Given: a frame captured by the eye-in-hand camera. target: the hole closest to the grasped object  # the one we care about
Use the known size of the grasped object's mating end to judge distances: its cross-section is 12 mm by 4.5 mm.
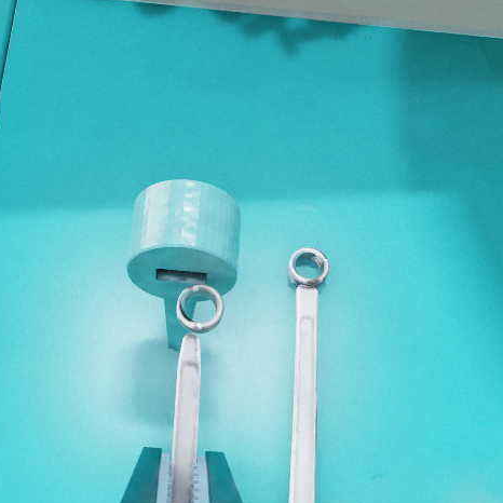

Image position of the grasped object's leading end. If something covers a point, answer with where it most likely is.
(201, 286)

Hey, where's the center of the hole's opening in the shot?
(181, 276)

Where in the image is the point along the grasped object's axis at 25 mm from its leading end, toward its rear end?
(195, 380)

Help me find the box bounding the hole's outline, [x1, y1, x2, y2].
[155, 268, 208, 284]

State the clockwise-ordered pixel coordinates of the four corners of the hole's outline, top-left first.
(155, 268), (208, 273), (206, 284), (155, 279)

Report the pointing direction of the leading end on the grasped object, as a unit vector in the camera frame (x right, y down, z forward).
[0.06, -0.98, 0.19]

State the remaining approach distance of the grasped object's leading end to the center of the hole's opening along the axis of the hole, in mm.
2 mm

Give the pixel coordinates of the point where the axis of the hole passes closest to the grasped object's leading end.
(181, 284)

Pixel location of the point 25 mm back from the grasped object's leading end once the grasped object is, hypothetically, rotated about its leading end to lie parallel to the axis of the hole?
(194, 376)

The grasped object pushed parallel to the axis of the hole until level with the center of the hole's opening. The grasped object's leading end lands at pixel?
(202, 278)

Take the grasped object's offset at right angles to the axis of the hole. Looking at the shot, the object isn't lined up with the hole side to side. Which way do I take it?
Left

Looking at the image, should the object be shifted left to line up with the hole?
Yes

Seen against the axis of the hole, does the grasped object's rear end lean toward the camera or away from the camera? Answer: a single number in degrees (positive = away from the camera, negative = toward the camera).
7.7

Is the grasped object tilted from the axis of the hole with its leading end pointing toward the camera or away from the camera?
Toward

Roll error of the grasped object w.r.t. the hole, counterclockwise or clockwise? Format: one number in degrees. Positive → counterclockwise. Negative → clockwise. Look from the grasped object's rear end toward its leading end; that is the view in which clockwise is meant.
-1.3

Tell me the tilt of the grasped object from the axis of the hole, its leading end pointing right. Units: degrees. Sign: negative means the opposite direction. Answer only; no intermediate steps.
-1.1
